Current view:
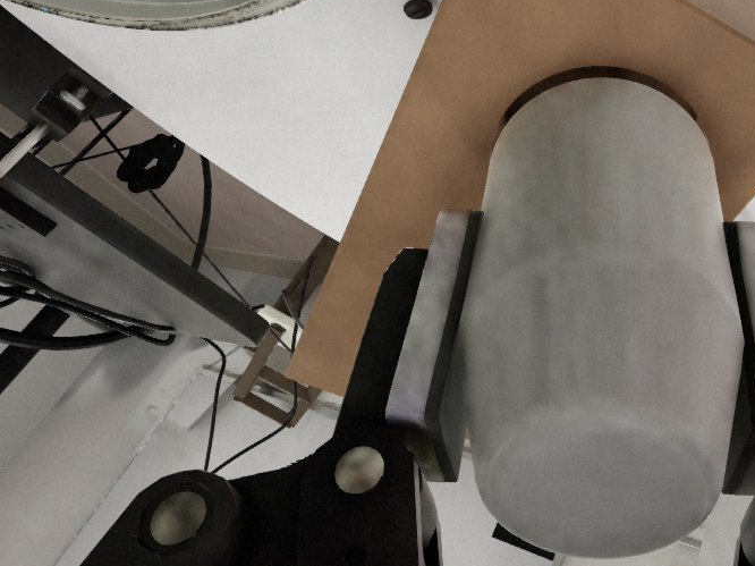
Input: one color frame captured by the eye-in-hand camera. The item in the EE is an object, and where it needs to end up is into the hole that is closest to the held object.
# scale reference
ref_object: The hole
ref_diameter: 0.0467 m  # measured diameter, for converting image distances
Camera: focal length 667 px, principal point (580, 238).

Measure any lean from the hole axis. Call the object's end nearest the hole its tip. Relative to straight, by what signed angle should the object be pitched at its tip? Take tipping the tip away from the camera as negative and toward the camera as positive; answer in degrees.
+5°

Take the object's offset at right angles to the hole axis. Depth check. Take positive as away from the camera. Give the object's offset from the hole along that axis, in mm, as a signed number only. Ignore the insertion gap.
-2.6

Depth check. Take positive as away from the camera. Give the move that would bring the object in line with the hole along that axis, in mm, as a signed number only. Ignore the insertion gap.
+2.6

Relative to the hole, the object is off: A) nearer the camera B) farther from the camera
A
